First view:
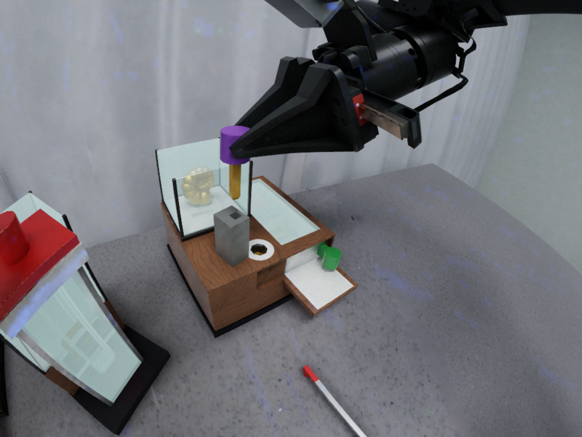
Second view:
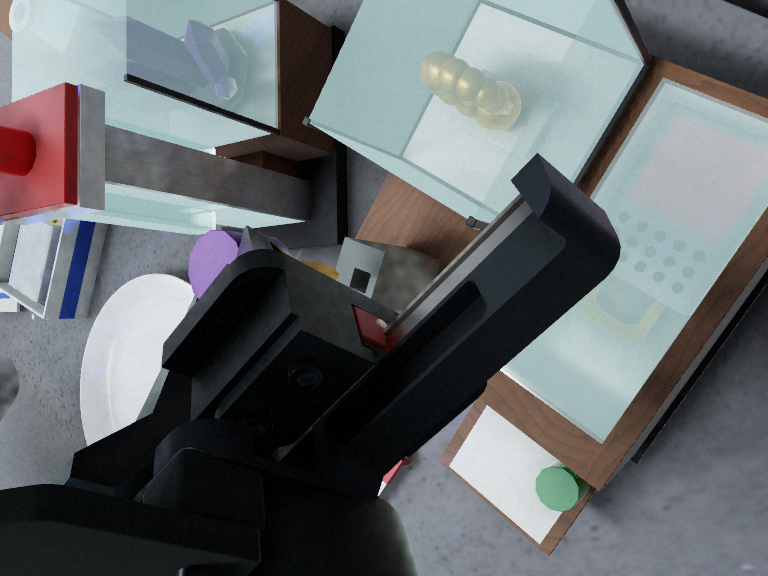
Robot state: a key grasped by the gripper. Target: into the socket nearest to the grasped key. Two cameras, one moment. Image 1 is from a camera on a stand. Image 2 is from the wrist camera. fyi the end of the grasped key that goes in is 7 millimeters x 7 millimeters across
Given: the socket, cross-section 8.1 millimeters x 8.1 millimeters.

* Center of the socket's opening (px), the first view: (235,215)
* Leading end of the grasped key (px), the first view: (234,198)
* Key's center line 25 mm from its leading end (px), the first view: (235,170)
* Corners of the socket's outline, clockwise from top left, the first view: (228,215), (236,211), (242,215), (235,219)
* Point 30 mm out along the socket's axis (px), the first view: (235,184)
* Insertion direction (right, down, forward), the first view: [-0.12, 0.80, 0.59]
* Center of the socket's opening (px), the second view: (359,280)
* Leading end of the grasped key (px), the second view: (333,276)
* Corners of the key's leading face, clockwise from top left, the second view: (332,265), (342,274), (334,287), (324,278)
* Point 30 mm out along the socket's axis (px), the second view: (311,277)
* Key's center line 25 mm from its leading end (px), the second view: (287,273)
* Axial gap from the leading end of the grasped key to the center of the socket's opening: 17.0 mm
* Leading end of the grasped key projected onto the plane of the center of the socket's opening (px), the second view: (359,278)
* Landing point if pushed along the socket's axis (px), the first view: (234,215)
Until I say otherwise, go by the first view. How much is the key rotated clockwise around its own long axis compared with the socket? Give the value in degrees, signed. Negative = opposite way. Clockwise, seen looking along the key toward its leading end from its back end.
+17
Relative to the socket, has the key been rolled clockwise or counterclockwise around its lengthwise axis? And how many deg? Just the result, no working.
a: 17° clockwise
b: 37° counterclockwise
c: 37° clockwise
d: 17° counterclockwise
a
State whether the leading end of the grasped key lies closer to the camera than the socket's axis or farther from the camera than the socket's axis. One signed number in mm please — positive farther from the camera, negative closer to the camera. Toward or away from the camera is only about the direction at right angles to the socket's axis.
+0.2
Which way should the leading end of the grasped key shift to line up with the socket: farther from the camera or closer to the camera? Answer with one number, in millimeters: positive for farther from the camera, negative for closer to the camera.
-0.2
